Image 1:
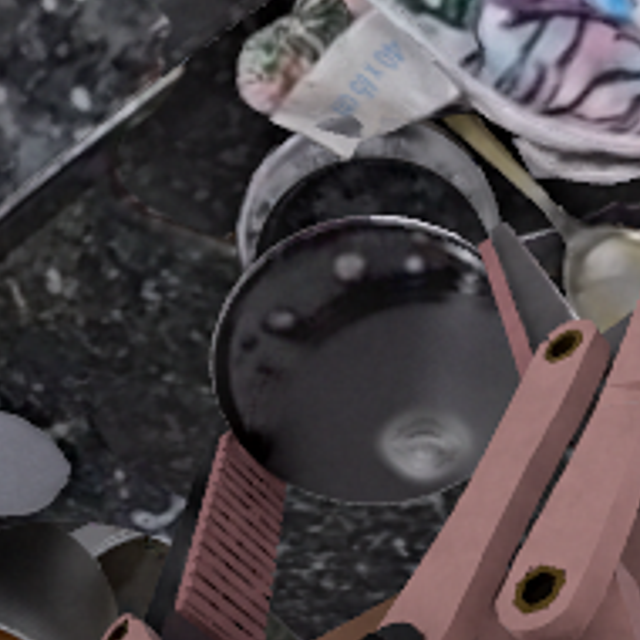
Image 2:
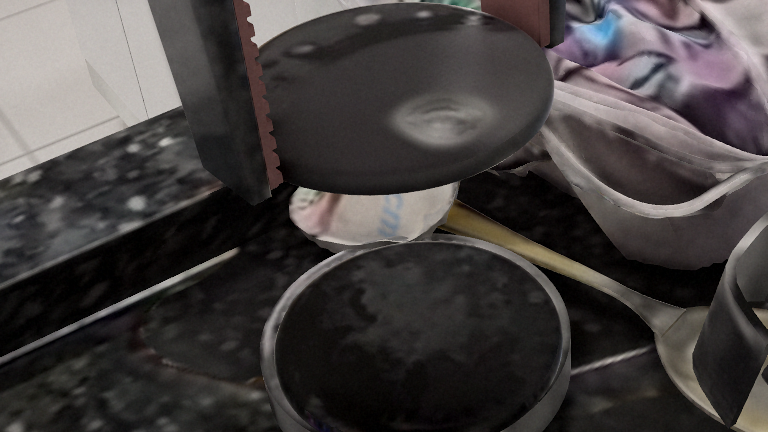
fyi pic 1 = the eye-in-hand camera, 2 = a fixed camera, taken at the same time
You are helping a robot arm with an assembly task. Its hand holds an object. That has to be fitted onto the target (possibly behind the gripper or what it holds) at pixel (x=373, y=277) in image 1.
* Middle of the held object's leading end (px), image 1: (373, 368)
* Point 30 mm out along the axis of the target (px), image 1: (373, 325)
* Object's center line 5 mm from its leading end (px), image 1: (373, 380)
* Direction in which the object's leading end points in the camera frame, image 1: [0.06, -0.49, 0.87]
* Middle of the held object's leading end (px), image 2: (388, 97)
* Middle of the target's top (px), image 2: (415, 330)
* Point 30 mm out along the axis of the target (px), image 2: (403, 234)
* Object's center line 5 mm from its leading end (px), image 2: (386, 77)
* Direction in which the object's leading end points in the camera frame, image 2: [0.09, 0.78, 0.61]
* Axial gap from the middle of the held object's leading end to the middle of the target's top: 63.0 mm
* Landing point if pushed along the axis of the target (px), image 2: (415, 312)
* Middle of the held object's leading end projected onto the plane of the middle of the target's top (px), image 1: (373, 257)
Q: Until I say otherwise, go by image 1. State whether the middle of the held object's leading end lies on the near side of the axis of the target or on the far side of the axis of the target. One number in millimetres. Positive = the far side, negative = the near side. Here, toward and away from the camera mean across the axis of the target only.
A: -6.3
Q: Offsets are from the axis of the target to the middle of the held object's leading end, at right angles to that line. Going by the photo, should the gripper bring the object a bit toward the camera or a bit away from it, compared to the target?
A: A bit away from the camera, 6.3 mm.
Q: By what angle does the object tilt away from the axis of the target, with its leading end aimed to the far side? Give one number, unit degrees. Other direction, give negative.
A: 1
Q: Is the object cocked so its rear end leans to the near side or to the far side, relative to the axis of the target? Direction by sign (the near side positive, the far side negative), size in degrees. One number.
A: 1
